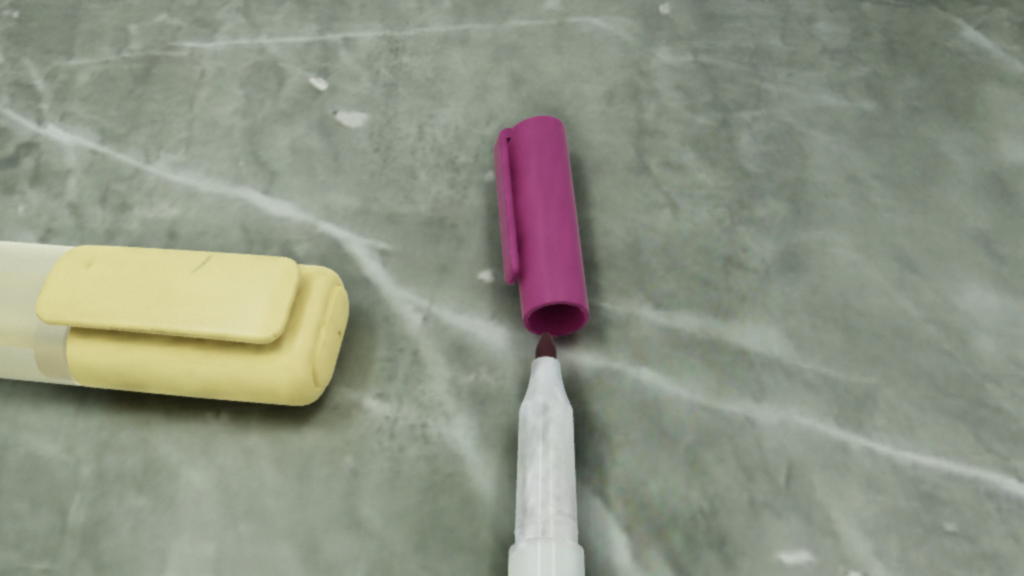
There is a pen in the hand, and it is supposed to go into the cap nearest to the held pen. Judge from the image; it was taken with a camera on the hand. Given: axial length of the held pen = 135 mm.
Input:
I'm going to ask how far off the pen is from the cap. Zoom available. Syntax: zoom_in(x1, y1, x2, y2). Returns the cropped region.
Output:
zoom_in(370, 240, 660, 530)
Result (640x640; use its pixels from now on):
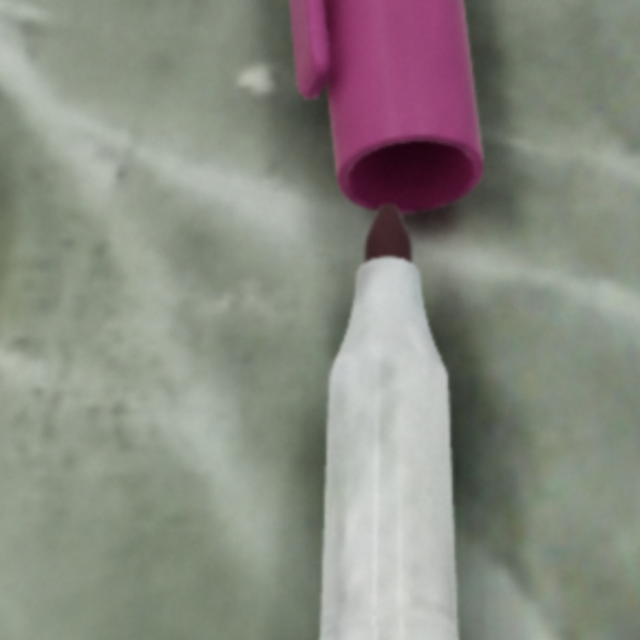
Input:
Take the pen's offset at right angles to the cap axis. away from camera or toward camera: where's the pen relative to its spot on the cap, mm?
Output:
toward camera, 3.5 mm
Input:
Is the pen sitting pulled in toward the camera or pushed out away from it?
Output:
Pulled in toward the camera, 3.5 mm.
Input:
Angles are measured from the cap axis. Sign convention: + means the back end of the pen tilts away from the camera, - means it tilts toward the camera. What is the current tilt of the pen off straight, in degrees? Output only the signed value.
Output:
-3.8
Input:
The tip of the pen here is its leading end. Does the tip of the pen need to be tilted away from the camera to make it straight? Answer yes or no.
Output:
no
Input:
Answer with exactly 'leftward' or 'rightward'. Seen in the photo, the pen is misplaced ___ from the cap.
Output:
leftward
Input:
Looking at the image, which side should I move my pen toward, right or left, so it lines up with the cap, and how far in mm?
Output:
Right, 1.9 mm
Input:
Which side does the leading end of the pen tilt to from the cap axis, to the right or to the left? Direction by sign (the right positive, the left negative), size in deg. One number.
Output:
5.0
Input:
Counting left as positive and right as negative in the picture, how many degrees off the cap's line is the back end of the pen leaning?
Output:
5.0°
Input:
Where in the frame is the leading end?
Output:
(388,206)
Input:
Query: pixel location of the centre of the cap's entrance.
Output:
(410,176)
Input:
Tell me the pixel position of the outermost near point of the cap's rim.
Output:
(407,141)
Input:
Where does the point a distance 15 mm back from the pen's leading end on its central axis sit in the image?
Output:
(388,392)
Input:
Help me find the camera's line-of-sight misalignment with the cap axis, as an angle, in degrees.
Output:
58.0
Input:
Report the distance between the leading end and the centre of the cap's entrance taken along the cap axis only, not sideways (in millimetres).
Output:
4.5
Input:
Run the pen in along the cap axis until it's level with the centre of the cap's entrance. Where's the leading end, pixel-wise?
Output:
(382,153)
